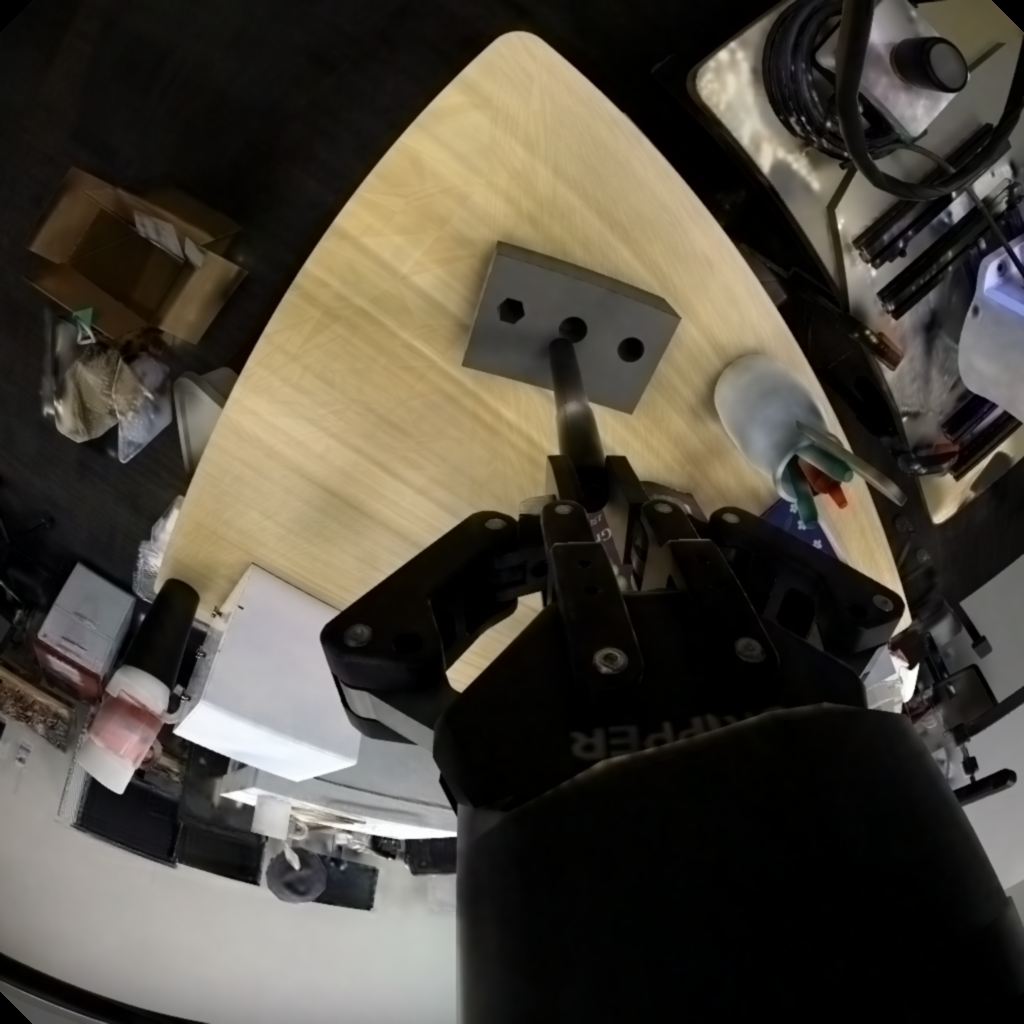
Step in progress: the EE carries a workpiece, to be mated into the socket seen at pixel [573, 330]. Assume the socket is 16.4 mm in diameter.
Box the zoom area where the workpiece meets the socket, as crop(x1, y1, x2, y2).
crop(520, 300, 620, 400)
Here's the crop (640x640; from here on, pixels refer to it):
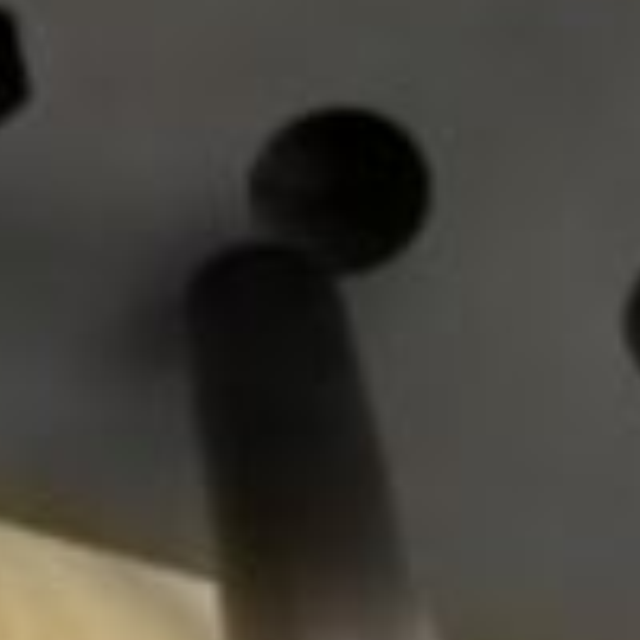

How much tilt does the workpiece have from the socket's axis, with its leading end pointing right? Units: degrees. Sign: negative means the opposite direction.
+0.7

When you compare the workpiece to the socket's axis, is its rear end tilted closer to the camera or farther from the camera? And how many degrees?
2.4° closer

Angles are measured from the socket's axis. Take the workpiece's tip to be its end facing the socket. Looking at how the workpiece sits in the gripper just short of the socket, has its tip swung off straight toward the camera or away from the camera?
Its tip has swung 2.4° away from the camera.

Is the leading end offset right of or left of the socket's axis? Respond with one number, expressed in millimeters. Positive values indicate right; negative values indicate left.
-9.8

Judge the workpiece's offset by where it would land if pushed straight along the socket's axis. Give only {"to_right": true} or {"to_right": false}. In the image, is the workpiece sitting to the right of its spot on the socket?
{"to_right": false}

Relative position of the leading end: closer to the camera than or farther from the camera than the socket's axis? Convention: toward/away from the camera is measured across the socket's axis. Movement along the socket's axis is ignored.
farther

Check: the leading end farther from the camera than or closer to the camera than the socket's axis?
farther

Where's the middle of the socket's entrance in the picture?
x=339, y=193

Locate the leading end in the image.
x=262, y=317

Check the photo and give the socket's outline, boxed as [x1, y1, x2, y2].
[247, 107, 432, 276]

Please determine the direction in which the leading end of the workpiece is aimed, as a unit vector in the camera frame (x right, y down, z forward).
[0.01, -0.65, 0.76]

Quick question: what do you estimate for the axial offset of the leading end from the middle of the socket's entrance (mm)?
2.8

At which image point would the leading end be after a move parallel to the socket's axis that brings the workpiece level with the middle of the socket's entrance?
x=258, y=304

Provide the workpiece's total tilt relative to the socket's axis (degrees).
2.5
